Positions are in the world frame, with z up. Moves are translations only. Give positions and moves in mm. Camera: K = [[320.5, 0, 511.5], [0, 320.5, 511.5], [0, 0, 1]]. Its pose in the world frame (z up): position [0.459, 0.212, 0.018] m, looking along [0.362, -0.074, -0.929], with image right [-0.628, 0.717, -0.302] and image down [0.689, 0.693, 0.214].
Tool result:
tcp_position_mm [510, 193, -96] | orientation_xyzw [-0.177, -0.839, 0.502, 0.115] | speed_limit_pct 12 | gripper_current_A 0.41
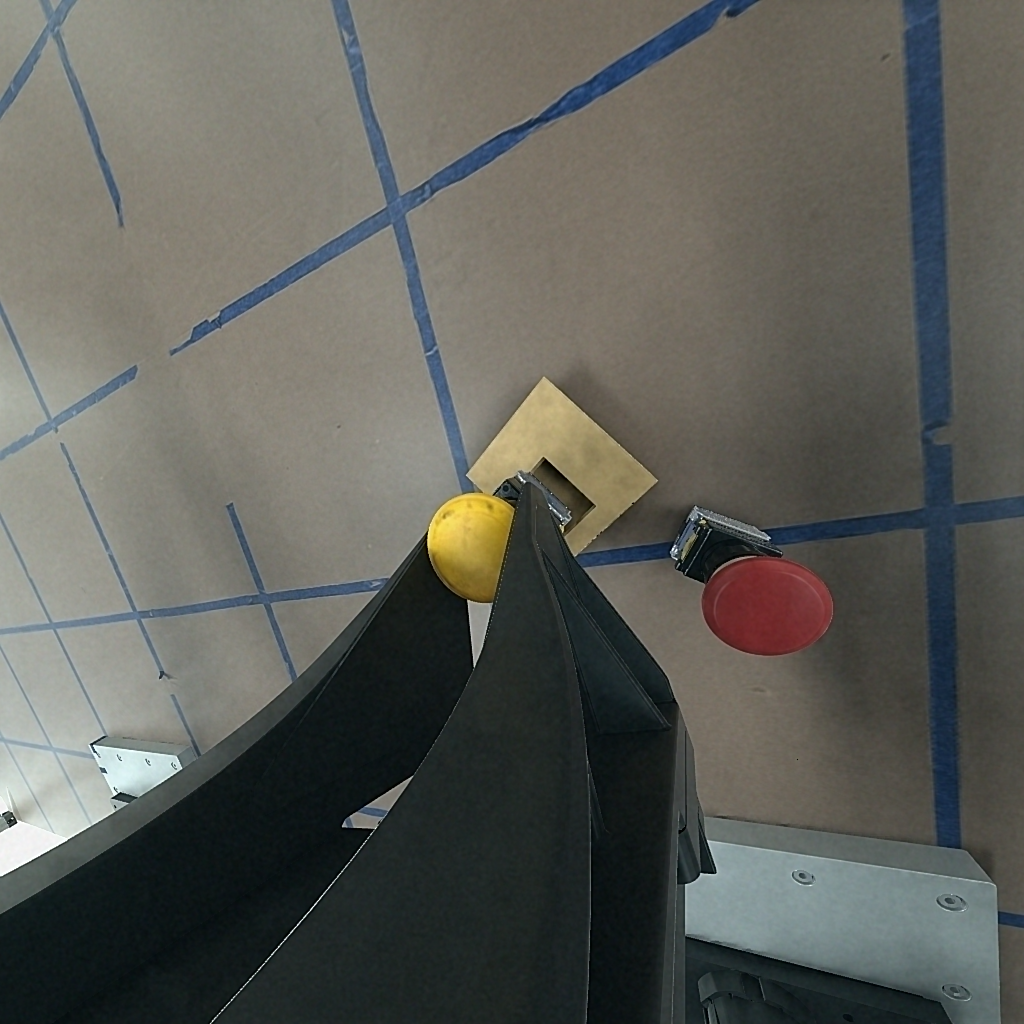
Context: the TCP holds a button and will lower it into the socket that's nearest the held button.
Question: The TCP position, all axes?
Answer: [510, 193, -96]
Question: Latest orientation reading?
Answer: [-0.177, -0.839, 0.502, 0.115]
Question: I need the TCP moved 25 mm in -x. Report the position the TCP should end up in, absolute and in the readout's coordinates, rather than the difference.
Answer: [485, 193, -96]
